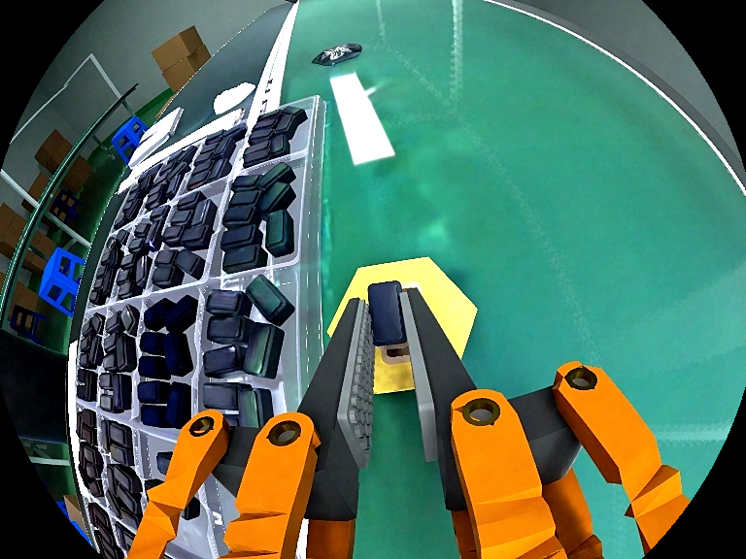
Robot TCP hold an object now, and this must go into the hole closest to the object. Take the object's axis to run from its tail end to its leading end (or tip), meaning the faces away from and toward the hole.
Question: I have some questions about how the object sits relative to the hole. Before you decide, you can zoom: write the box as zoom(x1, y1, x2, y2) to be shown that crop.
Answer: zoom(320, 250, 450, 380)
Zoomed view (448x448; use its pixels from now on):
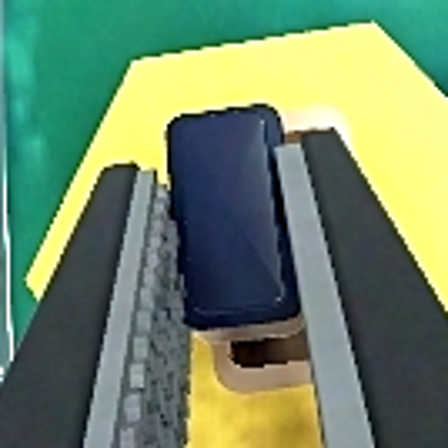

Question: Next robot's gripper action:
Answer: Move the object 5.3 mm right and 1.8 mm closer to the camera. Then slide it straight in.

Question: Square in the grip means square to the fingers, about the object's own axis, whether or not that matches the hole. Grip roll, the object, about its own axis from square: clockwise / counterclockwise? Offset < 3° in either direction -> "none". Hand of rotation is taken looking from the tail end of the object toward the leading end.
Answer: none
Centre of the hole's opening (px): (284, 244)
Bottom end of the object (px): (241, 237)
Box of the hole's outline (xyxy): [201, 124, 373, 371]
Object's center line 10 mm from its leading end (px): (232, 215)
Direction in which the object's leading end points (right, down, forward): [0.16, 0.40, 0.90]
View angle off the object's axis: 16°
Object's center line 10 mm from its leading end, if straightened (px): (234, 214)
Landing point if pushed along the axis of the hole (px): (242, 240)
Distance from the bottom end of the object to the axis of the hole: 5.6 mm
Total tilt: 1°
